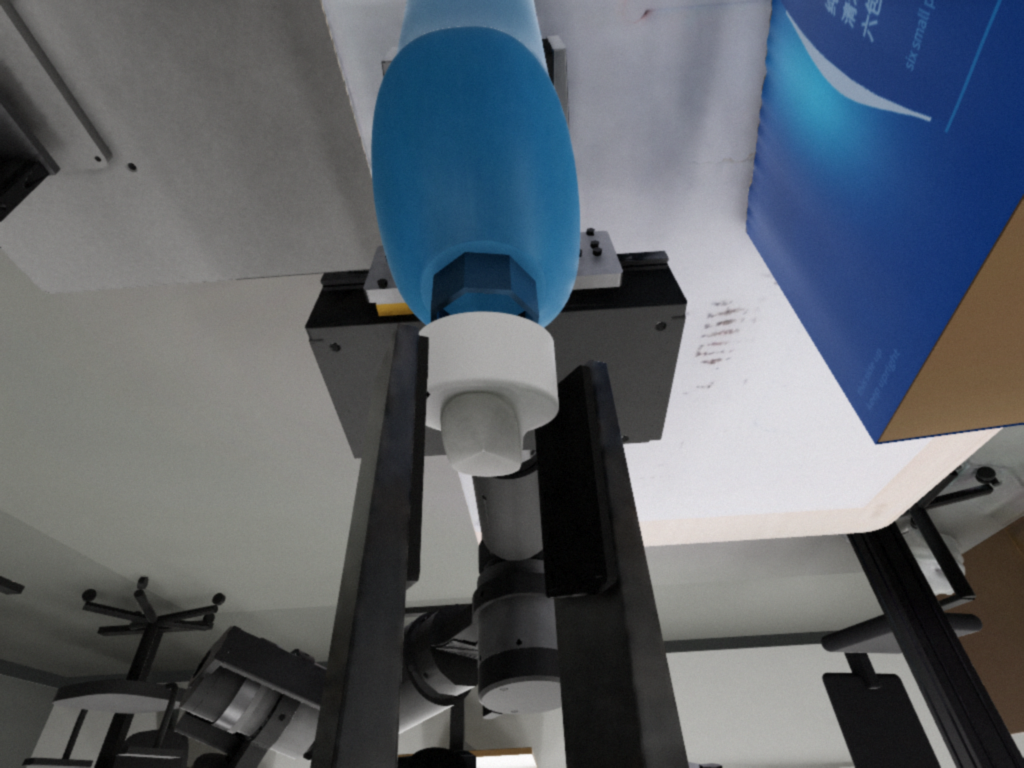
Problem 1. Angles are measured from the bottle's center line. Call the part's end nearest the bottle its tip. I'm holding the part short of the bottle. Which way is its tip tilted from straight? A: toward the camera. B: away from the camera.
A
